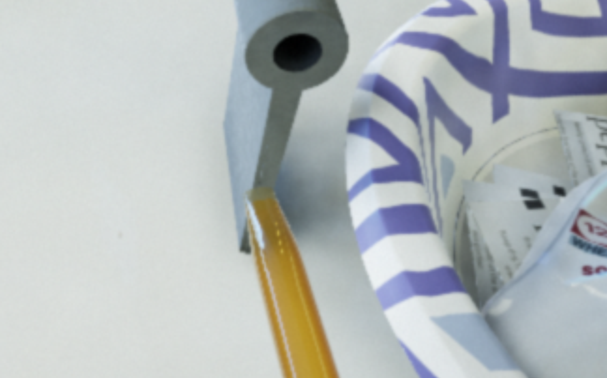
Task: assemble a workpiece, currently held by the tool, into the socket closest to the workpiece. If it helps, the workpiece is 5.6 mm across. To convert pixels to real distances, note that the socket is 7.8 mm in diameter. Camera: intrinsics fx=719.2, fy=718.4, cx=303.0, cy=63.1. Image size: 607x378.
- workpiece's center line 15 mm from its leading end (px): x=288, y=298
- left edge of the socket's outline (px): x=273, y=58
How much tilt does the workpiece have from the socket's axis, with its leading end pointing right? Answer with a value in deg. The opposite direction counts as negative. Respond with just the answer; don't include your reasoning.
-5
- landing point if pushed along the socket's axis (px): x=235, y=51
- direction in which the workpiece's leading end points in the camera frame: [-0.26, -0.65, 0.72]
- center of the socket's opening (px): x=297, y=53
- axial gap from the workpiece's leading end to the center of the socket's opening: 27 mm
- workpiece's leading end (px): x=258, y=192
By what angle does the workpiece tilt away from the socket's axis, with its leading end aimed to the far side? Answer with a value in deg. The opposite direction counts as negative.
-1
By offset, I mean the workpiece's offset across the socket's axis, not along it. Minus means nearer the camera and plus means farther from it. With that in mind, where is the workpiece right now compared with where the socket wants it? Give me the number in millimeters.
-3 mm
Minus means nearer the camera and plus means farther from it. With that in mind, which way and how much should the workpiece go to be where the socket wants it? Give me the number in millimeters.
+3 mm
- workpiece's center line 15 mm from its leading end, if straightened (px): x=276, y=300
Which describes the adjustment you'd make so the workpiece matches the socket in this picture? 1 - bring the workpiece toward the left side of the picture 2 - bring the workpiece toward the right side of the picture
2
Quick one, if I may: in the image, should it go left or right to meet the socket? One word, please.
right
